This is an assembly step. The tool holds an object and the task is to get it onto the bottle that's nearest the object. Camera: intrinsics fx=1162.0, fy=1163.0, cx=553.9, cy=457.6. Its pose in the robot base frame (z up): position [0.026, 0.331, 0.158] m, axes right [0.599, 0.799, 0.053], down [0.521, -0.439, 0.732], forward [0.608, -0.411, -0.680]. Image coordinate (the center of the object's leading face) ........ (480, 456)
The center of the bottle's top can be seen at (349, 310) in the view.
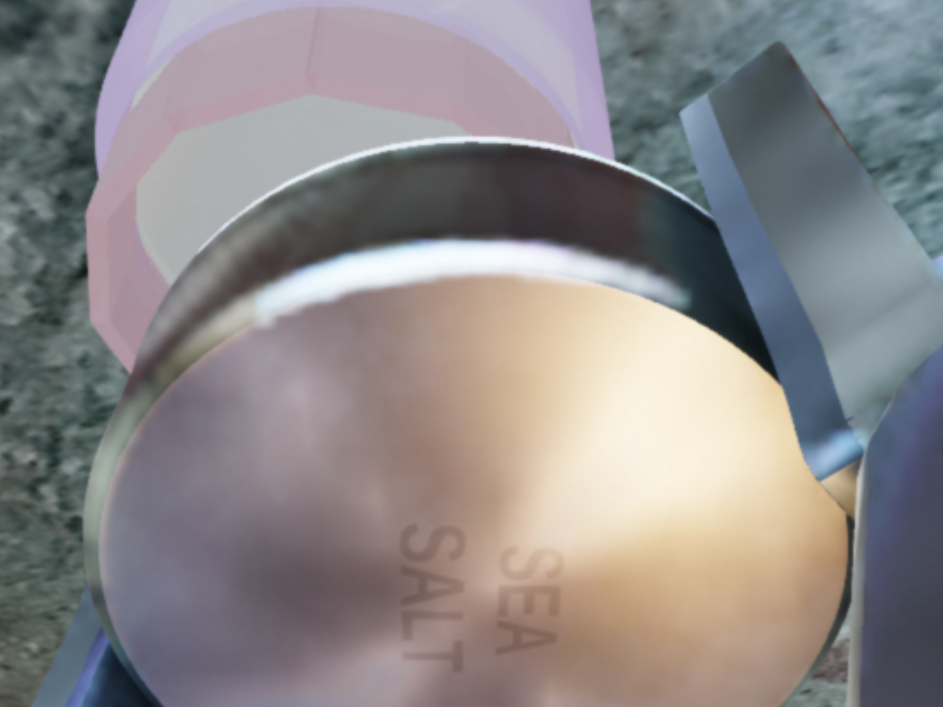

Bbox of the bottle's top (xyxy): [86, 80, 601, 478]
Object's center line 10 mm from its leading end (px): (481, 555)
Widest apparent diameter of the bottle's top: 518 px
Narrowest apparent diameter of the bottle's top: 393 px
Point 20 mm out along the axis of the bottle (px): (328, 513)
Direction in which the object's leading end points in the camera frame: [-0.05, -0.59, 0.80]
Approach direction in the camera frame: [-0.05, -0.73, 0.68]
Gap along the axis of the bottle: 15.4 mm
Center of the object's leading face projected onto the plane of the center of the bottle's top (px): (478, 308)
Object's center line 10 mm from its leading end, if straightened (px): (482, 576)

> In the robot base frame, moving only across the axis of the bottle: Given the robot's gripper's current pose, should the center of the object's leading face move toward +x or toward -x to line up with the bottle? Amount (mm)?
-x, 6.1 mm

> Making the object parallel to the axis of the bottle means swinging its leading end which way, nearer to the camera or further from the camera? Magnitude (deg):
Nearer, 11°

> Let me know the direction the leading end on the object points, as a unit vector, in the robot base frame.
[0.15, -0.11, -0.98]

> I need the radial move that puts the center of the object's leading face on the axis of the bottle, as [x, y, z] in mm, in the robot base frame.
[-6.1, -7.7, 0.0]

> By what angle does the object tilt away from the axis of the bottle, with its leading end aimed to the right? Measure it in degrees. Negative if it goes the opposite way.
+1

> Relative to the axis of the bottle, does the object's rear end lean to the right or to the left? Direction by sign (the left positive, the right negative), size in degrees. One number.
+1
